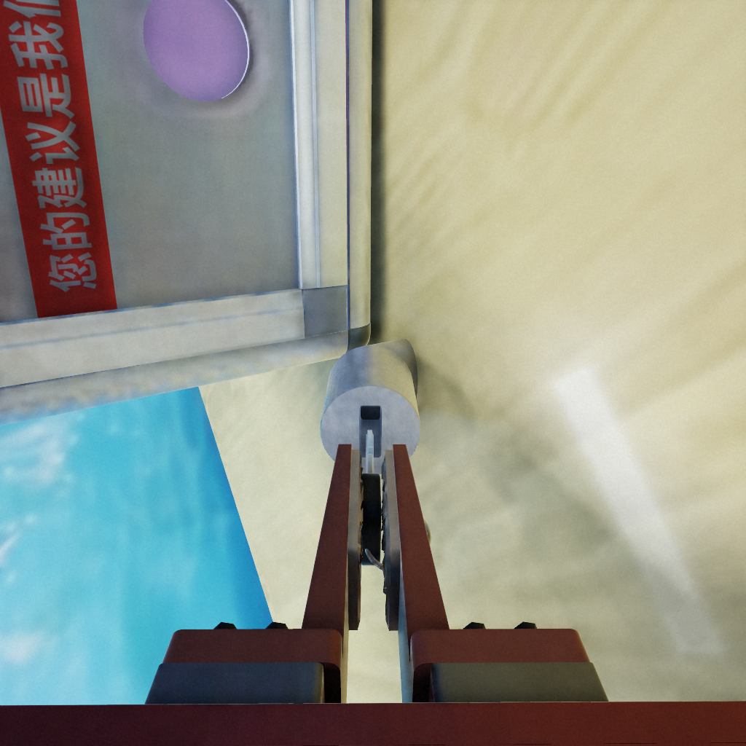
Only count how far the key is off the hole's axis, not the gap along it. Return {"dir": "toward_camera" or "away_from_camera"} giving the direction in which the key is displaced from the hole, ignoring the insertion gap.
{"dir": "toward_camera"}

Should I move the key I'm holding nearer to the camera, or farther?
I should move it farther.

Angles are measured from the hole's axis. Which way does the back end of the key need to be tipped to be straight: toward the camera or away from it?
The back end needs to be tipped toward the camera.

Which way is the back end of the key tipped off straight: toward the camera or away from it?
The back end is tipped away from the camera.
